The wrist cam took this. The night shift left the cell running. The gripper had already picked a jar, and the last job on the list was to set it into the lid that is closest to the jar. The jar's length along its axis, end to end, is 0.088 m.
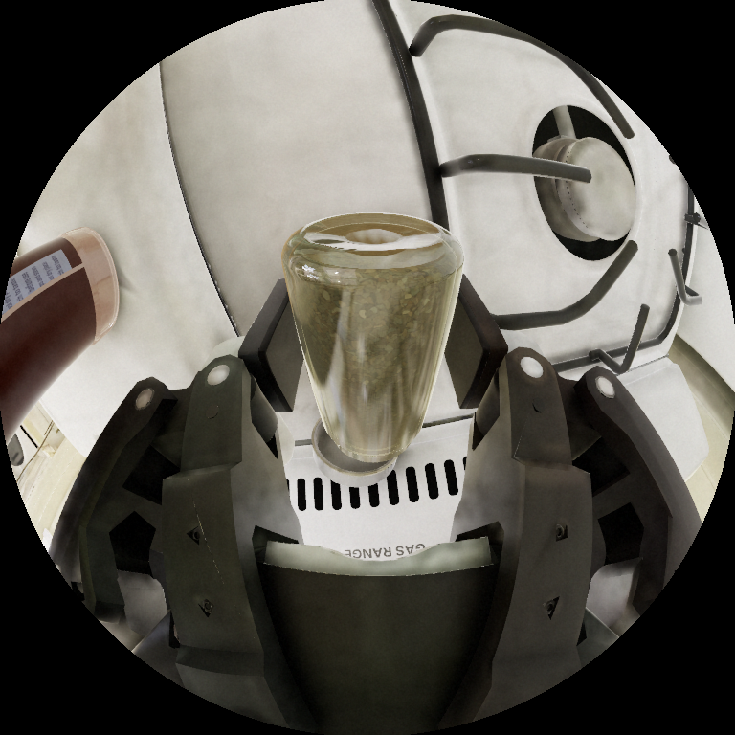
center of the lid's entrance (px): (357, 436)
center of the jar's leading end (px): (372, 423)
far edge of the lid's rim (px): (363, 408)
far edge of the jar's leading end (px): (377, 390)
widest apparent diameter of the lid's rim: 81 px
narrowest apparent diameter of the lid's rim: 63 px
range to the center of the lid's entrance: 12.9 cm
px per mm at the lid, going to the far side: 1.5

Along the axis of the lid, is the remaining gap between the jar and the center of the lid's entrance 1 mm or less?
no
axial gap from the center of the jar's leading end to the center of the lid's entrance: 11 mm
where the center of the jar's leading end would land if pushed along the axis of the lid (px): (370, 438)
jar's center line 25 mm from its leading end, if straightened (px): (381, 383)

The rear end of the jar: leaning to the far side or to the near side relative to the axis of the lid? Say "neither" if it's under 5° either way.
near side

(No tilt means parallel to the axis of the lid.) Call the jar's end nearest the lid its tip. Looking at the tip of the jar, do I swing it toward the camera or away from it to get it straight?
Toward

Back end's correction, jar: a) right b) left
a

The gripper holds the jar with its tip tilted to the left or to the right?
The tip is tilted to the right.
